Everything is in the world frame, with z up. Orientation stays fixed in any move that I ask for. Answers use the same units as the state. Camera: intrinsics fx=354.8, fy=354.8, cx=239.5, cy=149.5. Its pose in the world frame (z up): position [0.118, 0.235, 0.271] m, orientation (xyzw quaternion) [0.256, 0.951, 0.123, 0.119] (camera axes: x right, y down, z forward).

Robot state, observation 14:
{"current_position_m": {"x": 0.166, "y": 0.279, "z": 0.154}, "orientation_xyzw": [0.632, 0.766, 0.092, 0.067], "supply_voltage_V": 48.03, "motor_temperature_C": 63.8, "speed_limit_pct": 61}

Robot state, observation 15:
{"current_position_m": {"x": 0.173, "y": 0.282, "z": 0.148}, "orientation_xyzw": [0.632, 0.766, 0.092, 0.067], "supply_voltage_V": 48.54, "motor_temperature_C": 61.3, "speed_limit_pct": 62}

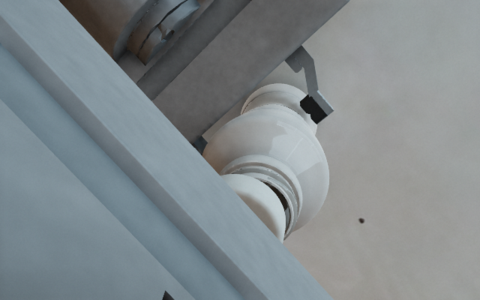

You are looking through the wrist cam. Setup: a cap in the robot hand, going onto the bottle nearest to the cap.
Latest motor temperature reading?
61.3 C
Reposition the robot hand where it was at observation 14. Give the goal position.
{"x": 0.166, "y": 0.279, "z": 0.154}
